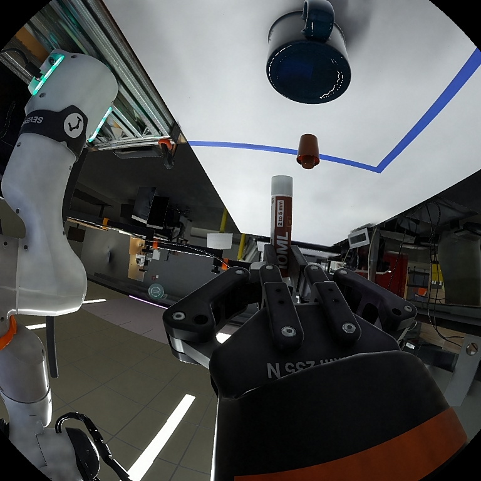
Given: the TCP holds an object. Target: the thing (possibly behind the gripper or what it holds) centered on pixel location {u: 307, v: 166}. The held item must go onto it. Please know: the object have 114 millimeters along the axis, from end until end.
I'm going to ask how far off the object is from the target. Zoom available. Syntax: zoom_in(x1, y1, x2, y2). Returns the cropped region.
zoom_in(240, 140, 340, 240)
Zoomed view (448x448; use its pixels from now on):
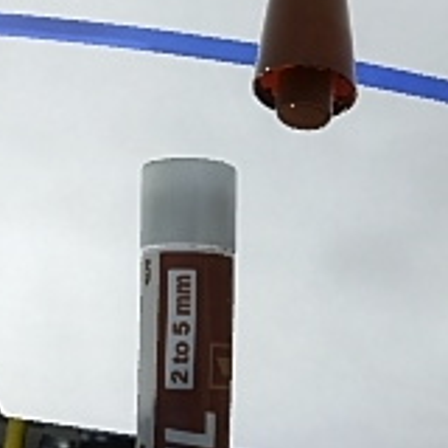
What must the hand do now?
Tilt the object's tail end 5° left and 13° closer to the camera, pivoting on its leading end. Shift the object 20.0 mm right and 11.3 mm closer to the camera. Then slide it straight on.
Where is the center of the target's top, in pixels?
(303, 118)
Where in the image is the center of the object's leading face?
(188, 168)
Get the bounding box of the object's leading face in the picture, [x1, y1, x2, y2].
[141, 156, 236, 178]
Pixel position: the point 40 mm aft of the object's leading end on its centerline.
(184, 384)
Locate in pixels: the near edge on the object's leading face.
(188, 156)
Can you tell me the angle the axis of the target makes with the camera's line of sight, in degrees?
60°
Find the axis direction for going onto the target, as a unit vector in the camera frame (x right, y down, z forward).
[0.17, -0.98, 0.13]
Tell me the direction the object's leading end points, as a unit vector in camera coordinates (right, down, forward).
[0.03, -1.00, -0.07]
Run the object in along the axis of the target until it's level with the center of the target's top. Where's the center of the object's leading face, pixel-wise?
(192, 136)
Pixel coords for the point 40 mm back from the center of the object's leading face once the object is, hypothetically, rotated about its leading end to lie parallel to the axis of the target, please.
(163, 376)
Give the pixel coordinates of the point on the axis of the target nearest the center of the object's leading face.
(301, 152)
